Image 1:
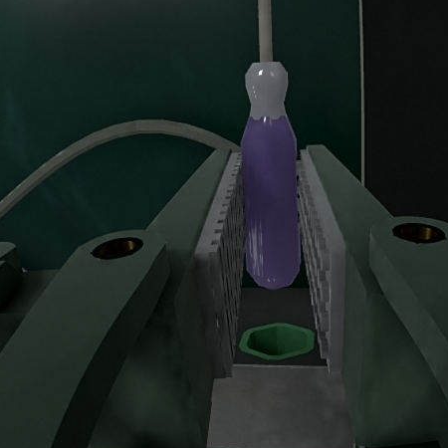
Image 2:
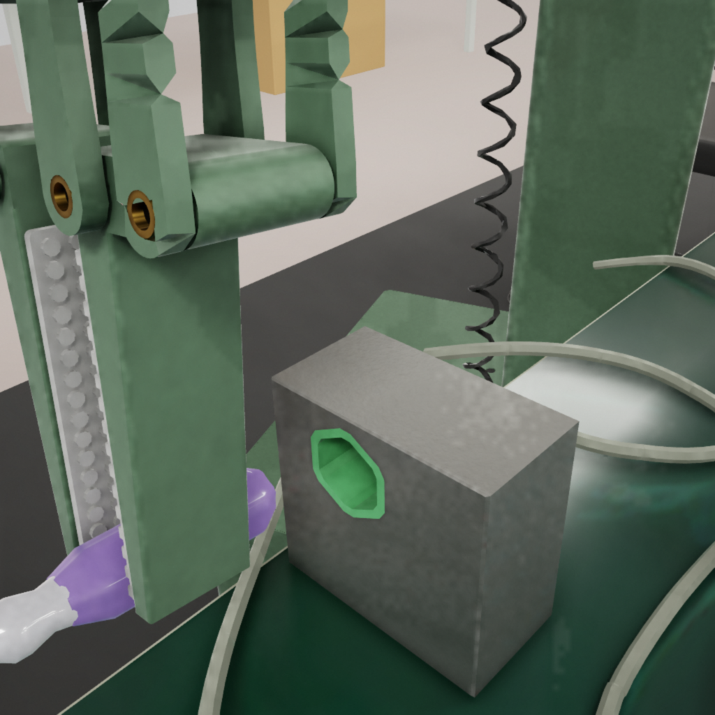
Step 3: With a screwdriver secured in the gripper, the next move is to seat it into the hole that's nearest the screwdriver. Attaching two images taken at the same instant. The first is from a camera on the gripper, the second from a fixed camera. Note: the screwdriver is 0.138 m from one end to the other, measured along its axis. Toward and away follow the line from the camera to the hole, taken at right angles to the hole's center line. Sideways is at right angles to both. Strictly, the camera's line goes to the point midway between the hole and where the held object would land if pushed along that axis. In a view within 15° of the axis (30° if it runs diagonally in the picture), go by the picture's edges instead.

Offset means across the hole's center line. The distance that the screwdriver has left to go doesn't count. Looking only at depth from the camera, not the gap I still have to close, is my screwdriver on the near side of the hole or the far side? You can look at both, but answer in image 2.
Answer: It's on the near side.
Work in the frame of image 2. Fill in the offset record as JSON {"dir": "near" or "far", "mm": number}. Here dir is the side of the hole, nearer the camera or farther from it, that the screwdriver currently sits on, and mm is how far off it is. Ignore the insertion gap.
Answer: {"dir": "near", "mm": 6.9}
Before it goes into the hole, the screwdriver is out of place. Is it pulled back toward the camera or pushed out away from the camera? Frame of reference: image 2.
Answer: Pulled back
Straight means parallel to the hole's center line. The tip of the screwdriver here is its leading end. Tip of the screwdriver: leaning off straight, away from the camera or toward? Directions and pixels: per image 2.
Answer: Away
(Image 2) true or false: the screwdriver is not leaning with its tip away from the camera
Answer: false
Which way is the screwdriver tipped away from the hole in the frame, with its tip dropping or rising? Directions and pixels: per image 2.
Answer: dropping
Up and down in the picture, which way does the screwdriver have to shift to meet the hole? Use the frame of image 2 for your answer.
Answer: Down
